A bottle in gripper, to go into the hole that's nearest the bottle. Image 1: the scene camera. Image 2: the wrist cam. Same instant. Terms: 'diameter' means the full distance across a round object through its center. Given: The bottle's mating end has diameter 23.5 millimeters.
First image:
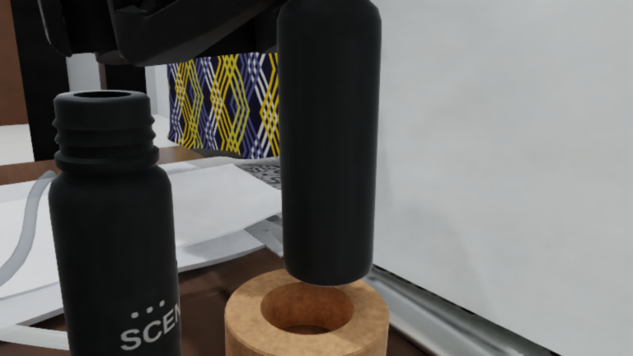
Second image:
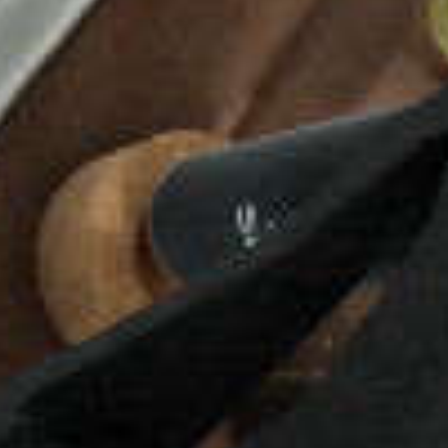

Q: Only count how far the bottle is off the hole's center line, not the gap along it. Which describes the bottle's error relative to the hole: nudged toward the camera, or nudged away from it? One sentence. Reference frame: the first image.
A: It's nudged away from the camera.
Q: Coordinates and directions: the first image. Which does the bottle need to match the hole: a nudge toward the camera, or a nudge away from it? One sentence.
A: It needs a nudge toward the camera.
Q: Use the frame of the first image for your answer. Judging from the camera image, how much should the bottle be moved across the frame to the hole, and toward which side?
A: 5 mm toward the left
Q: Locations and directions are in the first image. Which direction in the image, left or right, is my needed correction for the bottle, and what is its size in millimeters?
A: Left, 5 mm
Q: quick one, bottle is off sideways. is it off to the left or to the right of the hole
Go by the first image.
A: to the right
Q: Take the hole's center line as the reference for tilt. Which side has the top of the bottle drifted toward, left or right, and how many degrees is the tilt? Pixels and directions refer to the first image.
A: Left, 2°
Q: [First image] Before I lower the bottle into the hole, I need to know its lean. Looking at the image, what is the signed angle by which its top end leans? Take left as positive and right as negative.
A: 2°
